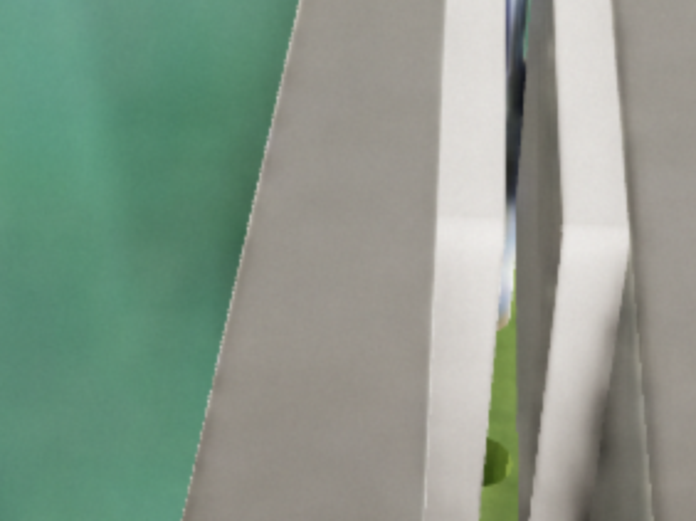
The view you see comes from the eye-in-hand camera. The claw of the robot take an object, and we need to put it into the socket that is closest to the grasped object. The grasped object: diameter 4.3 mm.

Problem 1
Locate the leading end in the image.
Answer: (487, 321)
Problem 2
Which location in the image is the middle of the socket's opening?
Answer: (475, 460)
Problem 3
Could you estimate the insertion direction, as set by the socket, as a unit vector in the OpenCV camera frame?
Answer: [-0.15, 0.86, 0.49]
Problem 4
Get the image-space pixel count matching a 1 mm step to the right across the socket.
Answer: 13.7
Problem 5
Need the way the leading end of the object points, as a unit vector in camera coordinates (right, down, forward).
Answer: [-0.08, 0.85, 0.52]
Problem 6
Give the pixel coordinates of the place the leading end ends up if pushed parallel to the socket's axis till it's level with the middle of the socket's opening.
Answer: (468, 442)
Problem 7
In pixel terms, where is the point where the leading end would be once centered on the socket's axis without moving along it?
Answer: (495, 338)
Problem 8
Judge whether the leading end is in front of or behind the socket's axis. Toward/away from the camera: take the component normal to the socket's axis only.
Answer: Behind
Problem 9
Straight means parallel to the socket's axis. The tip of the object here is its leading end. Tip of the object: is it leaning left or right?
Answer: Right.
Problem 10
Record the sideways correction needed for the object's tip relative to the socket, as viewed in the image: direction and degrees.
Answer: Left, 3.9°
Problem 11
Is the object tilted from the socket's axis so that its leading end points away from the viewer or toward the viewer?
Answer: Away
